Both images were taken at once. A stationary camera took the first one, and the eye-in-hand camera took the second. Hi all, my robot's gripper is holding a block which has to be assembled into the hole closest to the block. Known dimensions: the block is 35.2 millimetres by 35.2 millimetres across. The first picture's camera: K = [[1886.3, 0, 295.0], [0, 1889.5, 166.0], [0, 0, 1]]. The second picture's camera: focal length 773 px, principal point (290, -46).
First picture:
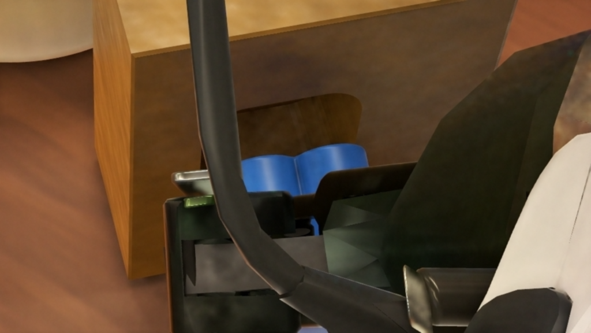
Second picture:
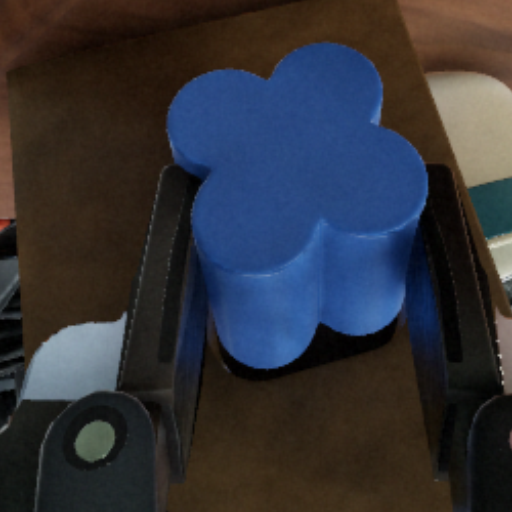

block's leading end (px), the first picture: (291, 172)
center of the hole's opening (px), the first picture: (279, 146)
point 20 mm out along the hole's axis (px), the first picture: (300, 214)
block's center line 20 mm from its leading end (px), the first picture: (306, 250)
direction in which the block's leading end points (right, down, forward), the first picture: [-0.18, -0.94, 0.30]
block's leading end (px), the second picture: (296, 255)
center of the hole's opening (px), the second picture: (296, 254)
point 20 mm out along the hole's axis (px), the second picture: (294, 232)
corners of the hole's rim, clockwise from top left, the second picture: (179, 181), (363, 134), (425, 335), (217, 395)
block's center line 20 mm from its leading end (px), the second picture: (294, 205)
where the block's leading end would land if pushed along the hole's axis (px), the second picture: (296, 264)
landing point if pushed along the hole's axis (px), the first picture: (281, 141)
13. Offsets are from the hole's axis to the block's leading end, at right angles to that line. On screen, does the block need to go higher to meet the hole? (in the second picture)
Yes
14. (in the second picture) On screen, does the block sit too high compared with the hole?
No
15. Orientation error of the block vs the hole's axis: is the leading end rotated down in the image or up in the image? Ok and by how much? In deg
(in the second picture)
13 degrees down
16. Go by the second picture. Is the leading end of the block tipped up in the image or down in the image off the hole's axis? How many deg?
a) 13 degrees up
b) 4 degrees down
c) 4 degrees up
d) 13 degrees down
d
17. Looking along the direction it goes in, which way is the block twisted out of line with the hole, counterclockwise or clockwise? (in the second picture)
It's twisted 4° counterclockwise out of line.
